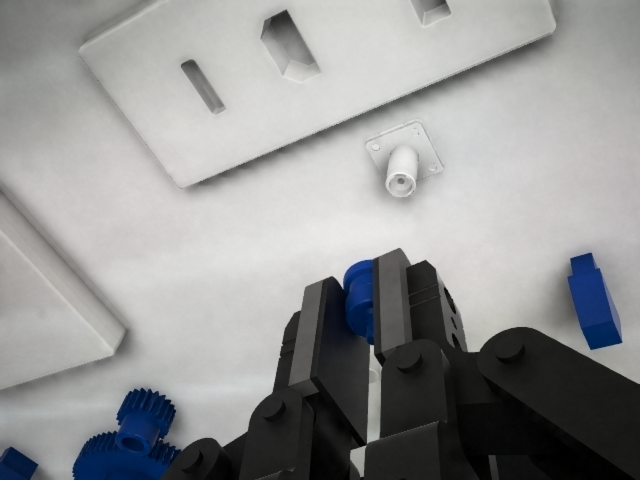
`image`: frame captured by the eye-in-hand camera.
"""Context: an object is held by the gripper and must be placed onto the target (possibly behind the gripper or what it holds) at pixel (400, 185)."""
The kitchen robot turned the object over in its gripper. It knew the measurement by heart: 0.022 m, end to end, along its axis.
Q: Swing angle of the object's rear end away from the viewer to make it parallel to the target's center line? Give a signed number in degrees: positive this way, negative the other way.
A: 1
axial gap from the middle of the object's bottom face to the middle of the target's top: 26 mm
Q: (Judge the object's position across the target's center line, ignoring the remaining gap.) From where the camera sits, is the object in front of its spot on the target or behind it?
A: behind
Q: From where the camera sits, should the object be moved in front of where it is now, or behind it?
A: in front
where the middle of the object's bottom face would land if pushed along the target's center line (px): [380, 220]
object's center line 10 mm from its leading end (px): [372, 306]
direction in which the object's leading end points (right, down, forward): [0.02, -0.60, 0.80]
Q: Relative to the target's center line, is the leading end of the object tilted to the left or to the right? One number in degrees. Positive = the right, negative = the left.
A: -8
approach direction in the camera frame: [0.17, -0.61, 0.78]
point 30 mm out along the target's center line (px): [390, 254]
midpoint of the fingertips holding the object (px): [371, 311]
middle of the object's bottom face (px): [370, 279]
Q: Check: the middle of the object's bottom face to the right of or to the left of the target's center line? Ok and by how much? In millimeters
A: 4 mm left
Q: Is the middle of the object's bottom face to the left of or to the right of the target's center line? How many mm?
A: 4 mm left
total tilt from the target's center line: 8°
